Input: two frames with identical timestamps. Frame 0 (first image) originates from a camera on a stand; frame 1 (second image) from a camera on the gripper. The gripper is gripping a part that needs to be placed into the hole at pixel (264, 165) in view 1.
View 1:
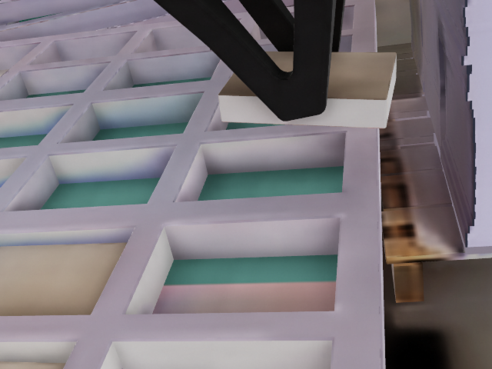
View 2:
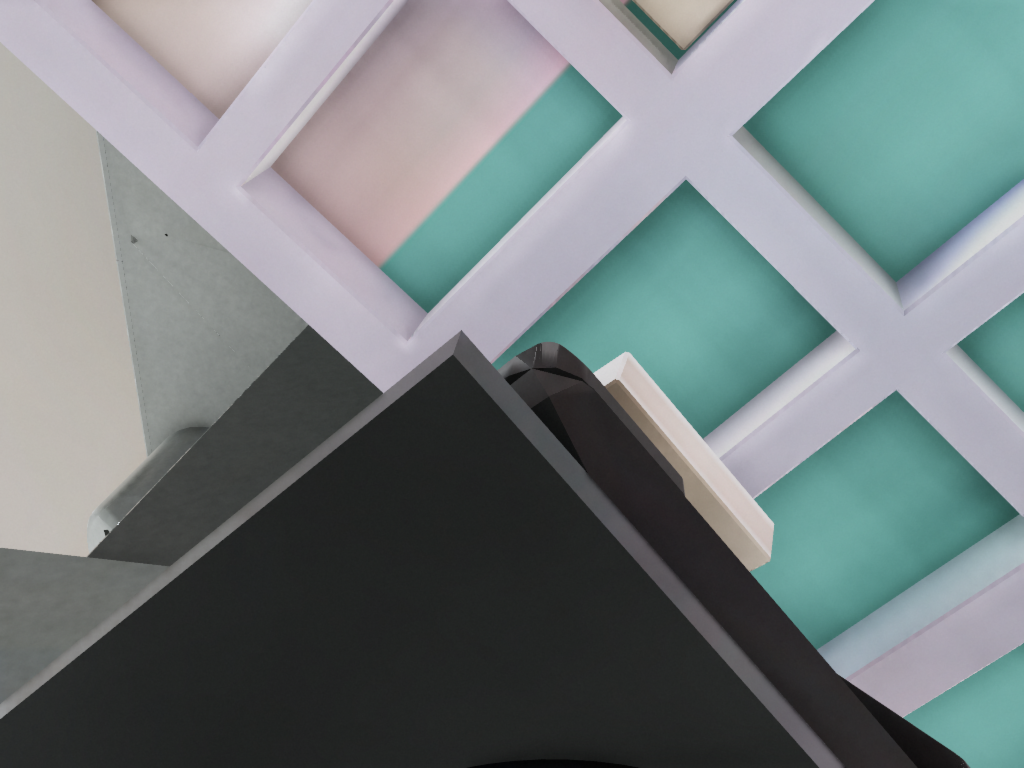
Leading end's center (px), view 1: (311, 100)
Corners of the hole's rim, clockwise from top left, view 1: (200, 143), (346, 132), (342, 192), (173, 201)
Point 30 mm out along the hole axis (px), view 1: (250, 87)
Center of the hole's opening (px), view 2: (650, 372)
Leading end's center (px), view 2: (577, 514)
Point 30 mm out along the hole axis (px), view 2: (631, 452)
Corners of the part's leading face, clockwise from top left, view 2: (395, 505), (628, 349), (776, 524), (534, 654)
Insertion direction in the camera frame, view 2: [0.20, -0.41, 0.89]
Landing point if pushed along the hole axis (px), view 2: (594, 454)
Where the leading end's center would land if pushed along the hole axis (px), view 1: (318, 154)
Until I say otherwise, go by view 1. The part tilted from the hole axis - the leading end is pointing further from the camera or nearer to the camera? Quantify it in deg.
1° further
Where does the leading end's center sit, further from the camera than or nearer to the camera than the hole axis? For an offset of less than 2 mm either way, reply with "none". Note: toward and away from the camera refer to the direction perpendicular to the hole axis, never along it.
none
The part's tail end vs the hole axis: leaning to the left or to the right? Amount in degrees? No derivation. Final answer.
4° right
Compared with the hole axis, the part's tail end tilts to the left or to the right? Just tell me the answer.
Right
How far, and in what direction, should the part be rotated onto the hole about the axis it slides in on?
6 degrees counterclockwise
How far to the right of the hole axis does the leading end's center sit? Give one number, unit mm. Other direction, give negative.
+20
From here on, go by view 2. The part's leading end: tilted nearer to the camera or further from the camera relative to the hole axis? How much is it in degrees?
4° nearer
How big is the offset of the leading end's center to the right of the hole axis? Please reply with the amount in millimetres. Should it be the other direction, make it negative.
-6
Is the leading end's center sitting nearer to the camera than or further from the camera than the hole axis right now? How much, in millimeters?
19 mm further
